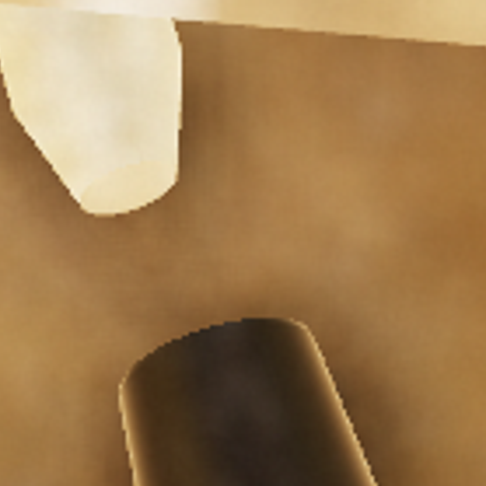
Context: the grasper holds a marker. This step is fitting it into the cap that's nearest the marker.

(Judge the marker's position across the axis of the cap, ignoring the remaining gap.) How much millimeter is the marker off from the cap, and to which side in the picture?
2.6 mm to the left
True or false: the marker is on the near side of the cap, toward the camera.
False
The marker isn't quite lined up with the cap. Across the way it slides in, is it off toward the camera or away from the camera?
away
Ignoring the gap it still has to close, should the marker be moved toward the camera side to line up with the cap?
Yes
